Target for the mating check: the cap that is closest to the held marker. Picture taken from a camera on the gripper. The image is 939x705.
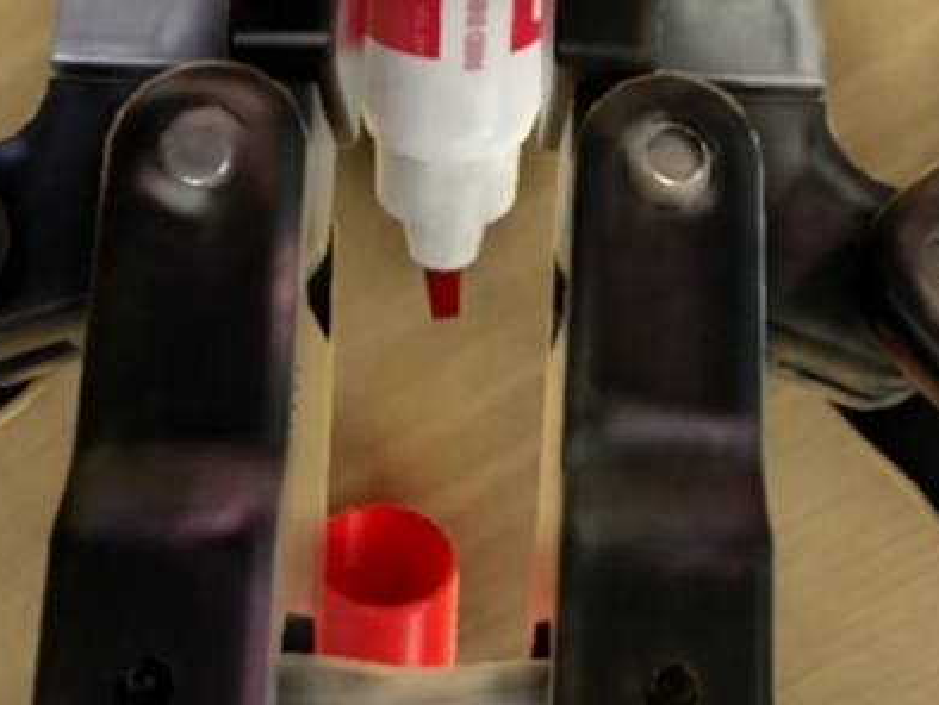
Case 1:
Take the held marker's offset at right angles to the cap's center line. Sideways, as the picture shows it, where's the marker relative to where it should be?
Too far right

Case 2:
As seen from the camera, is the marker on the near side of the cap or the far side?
far

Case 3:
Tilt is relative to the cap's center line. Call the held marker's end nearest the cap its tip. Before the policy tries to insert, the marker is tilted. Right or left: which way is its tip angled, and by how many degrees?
Right, 4 degrees
